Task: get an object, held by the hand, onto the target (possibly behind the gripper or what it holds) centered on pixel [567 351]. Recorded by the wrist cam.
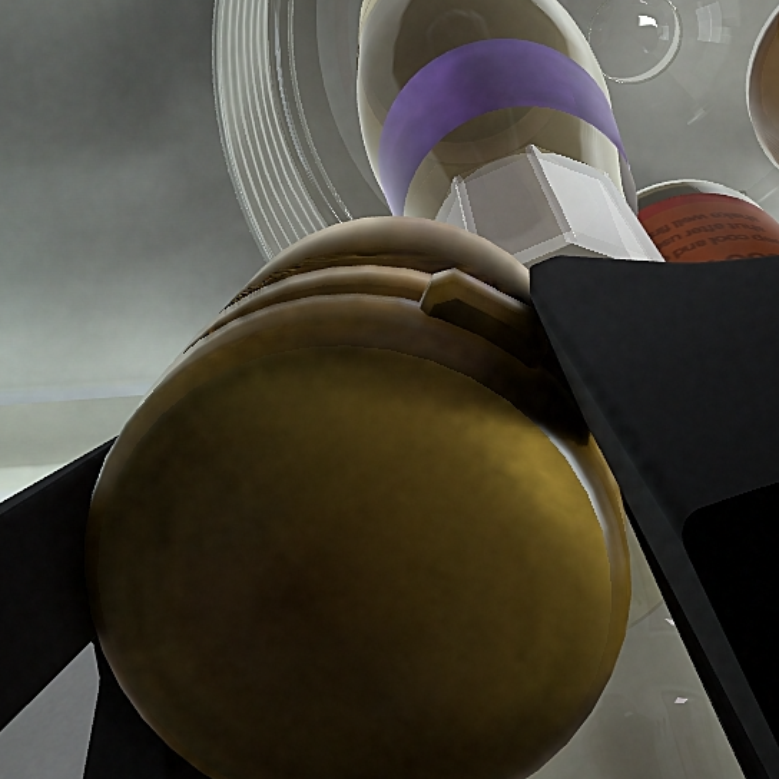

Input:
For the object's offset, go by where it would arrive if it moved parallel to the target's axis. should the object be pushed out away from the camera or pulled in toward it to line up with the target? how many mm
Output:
pushed out away from the camera, 9 mm

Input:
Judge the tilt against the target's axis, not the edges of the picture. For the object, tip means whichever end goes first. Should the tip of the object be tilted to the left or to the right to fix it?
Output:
The tip should be tilted to the left.

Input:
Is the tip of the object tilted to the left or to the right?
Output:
The tip is tilted to the right.

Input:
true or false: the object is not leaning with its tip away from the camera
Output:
false

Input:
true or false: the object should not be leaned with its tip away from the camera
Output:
true

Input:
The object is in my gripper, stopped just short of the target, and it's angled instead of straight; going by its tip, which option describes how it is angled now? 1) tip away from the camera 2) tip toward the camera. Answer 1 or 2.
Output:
1

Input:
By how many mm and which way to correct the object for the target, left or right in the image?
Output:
18 mm right

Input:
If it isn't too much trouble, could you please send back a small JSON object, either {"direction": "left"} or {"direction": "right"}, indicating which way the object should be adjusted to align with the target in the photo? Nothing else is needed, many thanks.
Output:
{"direction": "right"}

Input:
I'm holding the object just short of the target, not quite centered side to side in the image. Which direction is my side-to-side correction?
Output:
Rightward.
